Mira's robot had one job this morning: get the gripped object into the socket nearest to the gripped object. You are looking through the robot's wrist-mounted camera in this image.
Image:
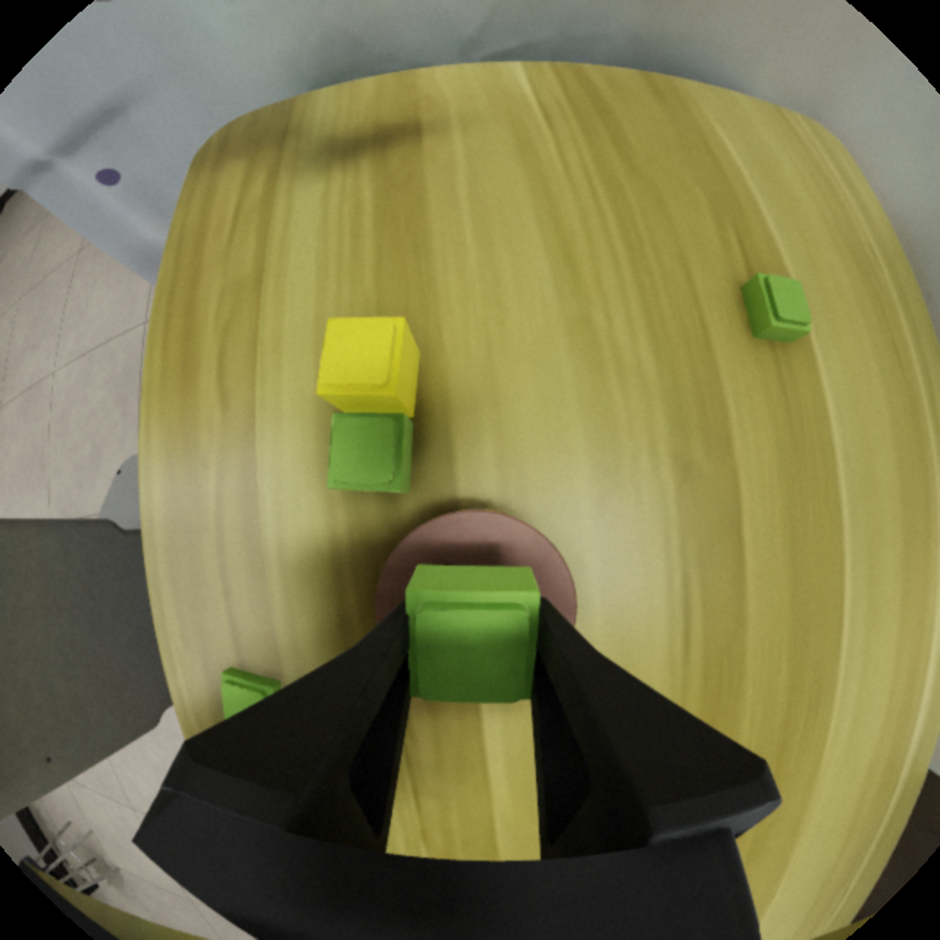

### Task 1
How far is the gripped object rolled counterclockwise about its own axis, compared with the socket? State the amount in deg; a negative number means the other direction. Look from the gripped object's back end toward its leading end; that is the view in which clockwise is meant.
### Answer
1
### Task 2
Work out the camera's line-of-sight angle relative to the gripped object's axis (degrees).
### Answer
26 degrees
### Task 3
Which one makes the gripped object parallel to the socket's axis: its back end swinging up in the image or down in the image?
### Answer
up
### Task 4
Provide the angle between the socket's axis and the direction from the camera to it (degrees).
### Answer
15 degrees
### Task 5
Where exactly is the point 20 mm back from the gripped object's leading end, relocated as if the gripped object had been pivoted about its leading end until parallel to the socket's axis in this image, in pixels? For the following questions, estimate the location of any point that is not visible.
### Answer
[470, 639]
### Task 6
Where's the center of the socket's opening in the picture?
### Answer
[475, 612]
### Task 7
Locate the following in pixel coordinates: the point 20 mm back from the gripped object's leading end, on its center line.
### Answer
[471, 652]
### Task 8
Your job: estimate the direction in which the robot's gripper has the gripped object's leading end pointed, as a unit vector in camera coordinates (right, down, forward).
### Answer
[0.03, -0.09, 1.00]
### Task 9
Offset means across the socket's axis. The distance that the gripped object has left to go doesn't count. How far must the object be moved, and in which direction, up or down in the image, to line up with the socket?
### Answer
5.8 mm down
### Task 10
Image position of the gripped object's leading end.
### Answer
[473, 617]
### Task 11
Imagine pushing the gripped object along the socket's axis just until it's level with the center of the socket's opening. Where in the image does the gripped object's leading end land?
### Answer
[475, 596]
